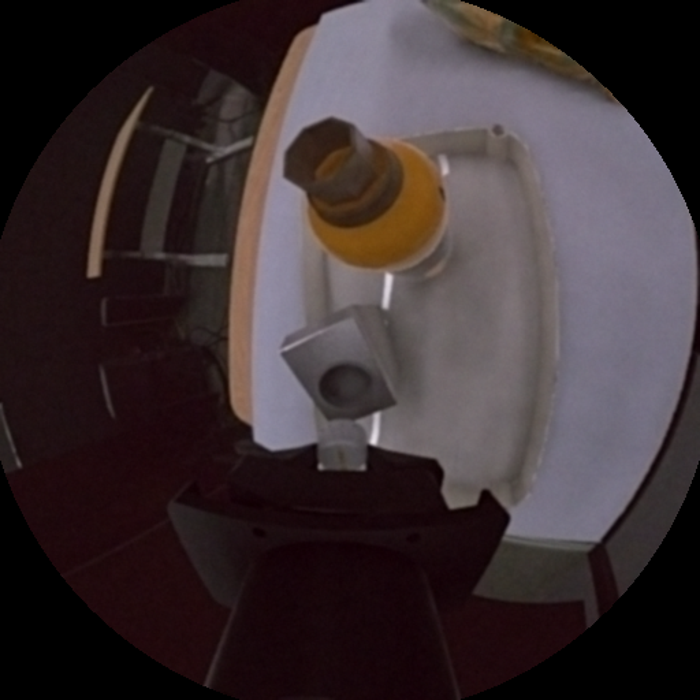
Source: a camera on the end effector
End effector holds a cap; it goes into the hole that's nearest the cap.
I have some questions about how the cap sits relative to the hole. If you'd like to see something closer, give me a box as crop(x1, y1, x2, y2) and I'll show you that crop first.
crop(250, 330, 420, 500)
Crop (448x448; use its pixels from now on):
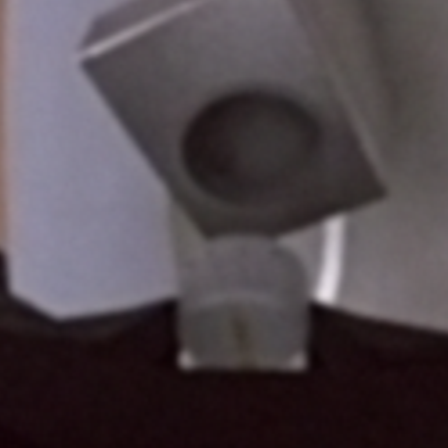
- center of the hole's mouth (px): (253, 152)
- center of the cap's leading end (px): (244, 279)
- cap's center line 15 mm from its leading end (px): (243, 325)
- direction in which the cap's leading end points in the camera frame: [0.00, -0.46, 0.89]
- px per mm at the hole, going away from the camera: 3.2
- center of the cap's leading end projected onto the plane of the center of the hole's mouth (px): (244, 219)
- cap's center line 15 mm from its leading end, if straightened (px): (244, 325)

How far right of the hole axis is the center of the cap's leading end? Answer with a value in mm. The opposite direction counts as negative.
-2.4

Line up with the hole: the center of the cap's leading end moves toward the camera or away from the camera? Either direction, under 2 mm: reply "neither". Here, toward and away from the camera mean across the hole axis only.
toward
